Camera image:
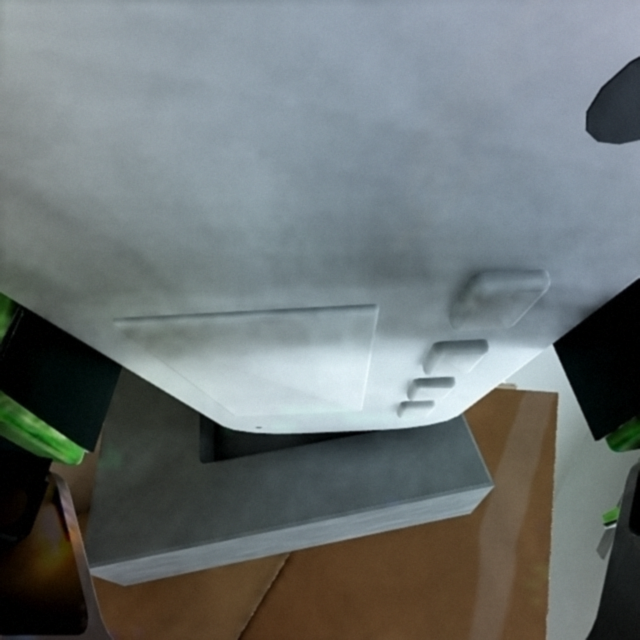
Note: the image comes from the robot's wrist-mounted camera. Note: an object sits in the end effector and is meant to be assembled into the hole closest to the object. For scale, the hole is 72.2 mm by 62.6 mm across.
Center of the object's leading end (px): (335, 347)
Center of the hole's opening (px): (294, 367)
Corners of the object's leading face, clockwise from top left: (277, 278), (387, 272), (404, 429), (275, 434)
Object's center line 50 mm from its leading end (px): (330, 280)
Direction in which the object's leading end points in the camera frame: [0.06, 0.40, 0.92]
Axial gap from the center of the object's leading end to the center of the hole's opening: 12 mm
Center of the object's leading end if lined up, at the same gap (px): (291, 350)
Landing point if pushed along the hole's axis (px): (335, 365)
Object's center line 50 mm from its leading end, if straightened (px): (333, 239)
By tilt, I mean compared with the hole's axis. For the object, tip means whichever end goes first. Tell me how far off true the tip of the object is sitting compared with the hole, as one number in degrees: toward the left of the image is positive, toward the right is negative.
-2°
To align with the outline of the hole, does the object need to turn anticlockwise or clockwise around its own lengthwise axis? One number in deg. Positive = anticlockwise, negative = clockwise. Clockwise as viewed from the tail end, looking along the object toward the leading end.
+9
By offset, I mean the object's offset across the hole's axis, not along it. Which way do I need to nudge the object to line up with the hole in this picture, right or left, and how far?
Left, 16 mm
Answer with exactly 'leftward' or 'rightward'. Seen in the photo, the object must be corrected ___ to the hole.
leftward
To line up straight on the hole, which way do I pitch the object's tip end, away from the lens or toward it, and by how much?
Toward the lens, 16°
